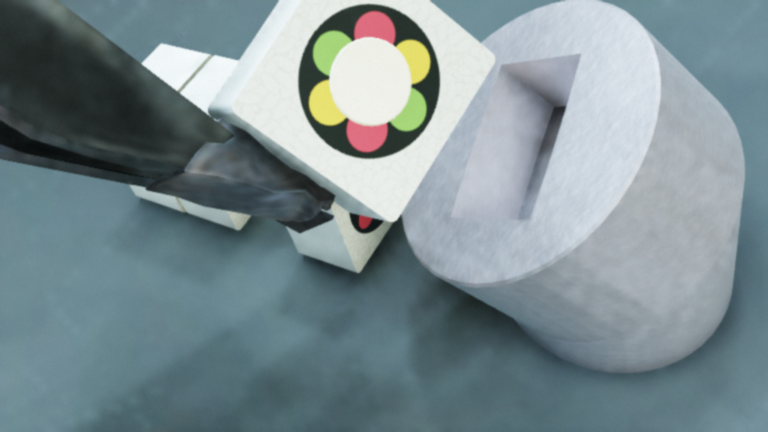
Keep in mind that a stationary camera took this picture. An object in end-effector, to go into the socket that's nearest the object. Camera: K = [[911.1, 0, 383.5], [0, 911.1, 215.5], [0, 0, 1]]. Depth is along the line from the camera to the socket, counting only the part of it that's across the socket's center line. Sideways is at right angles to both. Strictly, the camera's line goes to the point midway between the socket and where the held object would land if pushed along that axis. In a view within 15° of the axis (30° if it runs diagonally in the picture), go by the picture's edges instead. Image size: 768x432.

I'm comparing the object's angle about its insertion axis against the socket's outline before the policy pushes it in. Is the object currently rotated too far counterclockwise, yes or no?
No.
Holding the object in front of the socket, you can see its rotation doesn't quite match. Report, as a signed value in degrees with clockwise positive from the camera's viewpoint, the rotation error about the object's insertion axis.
+11.3 degrees
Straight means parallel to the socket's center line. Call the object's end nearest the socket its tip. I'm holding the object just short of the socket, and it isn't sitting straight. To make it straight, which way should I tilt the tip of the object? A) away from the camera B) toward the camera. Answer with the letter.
A
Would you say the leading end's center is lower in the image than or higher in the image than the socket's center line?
lower
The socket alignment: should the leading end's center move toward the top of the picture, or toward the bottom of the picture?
up
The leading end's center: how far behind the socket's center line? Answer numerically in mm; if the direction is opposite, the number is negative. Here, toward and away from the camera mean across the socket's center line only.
-17.0
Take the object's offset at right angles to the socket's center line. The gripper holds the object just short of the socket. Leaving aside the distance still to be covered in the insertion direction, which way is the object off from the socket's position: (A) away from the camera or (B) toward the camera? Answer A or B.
B
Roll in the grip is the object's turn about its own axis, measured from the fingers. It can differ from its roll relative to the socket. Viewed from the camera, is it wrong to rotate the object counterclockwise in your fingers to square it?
No
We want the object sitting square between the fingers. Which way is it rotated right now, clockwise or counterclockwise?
Right now it's rotated clockwise, by 11.1°.
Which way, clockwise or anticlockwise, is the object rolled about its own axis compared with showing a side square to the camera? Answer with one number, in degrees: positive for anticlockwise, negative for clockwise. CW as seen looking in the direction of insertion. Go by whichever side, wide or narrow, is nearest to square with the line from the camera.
14.3
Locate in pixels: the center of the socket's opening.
(514, 137)
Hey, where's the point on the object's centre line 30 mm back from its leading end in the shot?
(303, 49)
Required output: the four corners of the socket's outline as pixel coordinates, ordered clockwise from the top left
(500, 64), (583, 53), (531, 220), (449, 217)
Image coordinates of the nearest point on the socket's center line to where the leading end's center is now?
(418, 65)
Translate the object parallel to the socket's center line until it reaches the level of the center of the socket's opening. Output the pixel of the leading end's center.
(524, 208)
